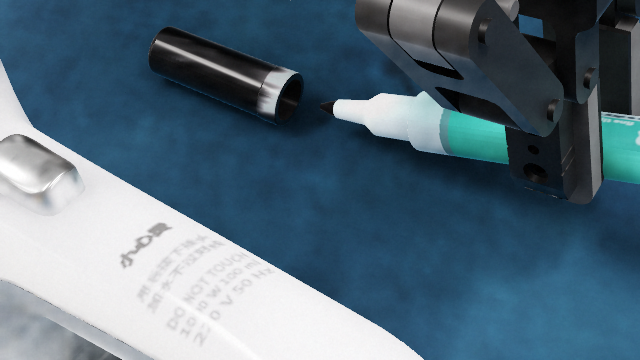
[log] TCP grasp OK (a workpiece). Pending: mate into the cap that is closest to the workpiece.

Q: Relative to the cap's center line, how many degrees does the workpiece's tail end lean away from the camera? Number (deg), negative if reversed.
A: -15

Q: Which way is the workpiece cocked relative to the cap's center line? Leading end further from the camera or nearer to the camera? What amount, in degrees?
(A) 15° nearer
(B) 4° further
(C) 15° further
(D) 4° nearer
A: C

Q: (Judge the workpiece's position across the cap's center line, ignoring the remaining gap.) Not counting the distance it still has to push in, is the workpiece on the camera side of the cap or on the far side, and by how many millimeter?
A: On the camera side, 1.6 mm.

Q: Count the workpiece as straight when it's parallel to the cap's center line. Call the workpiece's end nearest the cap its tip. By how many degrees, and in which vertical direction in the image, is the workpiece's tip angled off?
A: 11° down

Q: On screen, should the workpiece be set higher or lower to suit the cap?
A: lower

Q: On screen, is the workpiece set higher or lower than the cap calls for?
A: higher

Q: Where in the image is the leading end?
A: (321, 106)

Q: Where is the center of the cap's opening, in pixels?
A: (289, 99)

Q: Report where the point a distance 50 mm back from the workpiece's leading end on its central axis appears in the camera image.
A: (475, 127)

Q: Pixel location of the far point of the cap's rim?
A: (297, 103)

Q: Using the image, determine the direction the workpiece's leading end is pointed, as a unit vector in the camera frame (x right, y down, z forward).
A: [-0.80, -0.14, 0.59]

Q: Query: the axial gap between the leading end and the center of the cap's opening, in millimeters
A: 10.5 mm

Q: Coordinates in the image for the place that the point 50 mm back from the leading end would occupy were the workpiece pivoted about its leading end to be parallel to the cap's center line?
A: (482, 170)

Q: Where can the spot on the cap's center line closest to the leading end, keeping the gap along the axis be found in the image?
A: (321, 112)

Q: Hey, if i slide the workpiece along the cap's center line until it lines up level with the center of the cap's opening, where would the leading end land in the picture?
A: (289, 93)
